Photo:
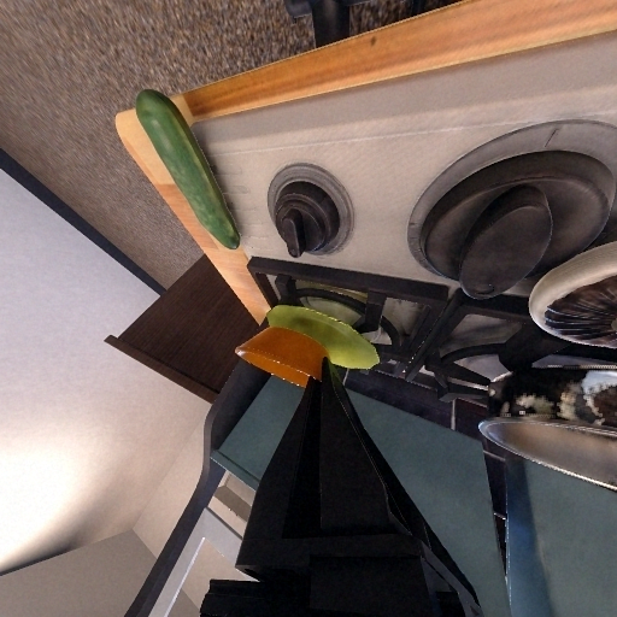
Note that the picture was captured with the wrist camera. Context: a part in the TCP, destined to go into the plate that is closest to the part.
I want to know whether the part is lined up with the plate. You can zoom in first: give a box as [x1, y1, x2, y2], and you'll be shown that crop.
[220, 230, 410, 420]
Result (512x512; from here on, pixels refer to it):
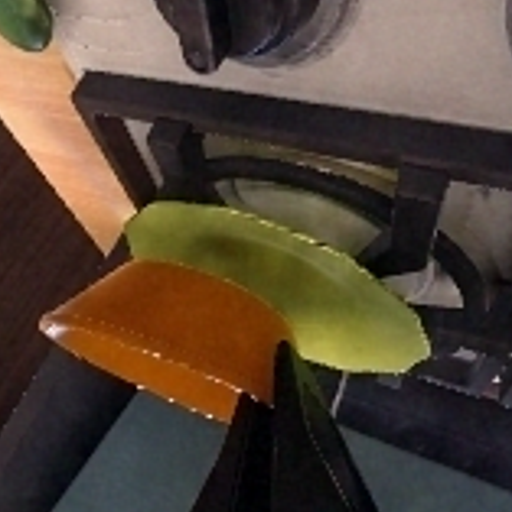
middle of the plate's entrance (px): (266, 301)
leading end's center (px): (209, 301)
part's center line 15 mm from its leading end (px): (189, 348)
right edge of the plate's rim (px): (382, 355)
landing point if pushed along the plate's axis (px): (224, 270)
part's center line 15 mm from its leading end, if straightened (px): (186, 346)
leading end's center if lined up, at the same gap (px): (253, 331)
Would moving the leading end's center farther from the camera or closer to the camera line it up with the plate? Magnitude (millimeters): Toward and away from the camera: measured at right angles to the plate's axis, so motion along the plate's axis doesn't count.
Unclear from this view: somewhere between 0.0 mm and 12.0 mm farther. A closer look or another angle would help.
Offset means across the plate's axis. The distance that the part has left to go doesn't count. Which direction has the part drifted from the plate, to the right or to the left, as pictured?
It has drifted to the left.
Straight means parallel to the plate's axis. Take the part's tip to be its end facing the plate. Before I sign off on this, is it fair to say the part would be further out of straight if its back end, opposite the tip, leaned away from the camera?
Yes
